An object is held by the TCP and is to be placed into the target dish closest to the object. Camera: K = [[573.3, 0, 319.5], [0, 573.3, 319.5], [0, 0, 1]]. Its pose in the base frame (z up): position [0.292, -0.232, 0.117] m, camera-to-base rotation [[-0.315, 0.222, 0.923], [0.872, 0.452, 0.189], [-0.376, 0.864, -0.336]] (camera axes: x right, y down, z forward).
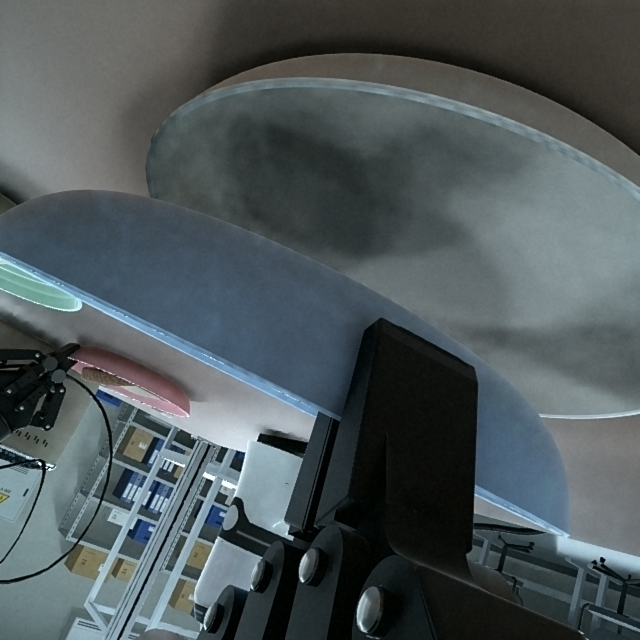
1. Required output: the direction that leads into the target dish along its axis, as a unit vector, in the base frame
[0.00, 0.00, -1.00]
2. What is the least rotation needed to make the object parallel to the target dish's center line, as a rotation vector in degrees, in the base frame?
[-1, -11, 0]
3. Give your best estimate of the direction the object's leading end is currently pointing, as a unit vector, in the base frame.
[-0.19, 0.01, -0.98]
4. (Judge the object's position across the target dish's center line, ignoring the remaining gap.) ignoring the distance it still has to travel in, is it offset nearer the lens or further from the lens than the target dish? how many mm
nearer the lens, 1.6 mm
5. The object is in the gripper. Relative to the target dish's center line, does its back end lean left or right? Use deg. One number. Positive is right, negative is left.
-3
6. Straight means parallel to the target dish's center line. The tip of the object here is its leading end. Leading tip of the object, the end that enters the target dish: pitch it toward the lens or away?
Away
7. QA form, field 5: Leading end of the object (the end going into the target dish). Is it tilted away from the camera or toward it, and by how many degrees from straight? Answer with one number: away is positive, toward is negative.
-10°
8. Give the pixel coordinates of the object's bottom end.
(309, 314)
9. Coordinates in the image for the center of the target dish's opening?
(400, 301)
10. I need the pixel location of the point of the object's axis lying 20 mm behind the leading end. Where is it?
(284, 365)
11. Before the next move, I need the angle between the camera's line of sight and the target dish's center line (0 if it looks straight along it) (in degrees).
66
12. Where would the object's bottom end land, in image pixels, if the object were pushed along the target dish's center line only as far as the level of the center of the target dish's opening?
(329, 270)
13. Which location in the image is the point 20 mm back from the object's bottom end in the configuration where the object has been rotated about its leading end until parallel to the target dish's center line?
(287, 365)
